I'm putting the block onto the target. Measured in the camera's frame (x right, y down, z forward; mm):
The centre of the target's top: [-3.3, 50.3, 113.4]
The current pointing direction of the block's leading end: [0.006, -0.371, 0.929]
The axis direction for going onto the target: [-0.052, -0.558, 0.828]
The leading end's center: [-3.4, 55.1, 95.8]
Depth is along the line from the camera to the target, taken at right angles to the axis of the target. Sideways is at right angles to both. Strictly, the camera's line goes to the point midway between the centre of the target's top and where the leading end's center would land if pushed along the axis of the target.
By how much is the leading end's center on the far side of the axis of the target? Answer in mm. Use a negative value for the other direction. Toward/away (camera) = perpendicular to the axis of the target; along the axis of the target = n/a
-5.8
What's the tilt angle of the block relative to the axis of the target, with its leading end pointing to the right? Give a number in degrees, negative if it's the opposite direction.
3.3
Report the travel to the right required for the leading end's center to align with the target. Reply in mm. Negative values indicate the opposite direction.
1.0
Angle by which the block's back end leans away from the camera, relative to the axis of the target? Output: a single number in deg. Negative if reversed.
-12.2
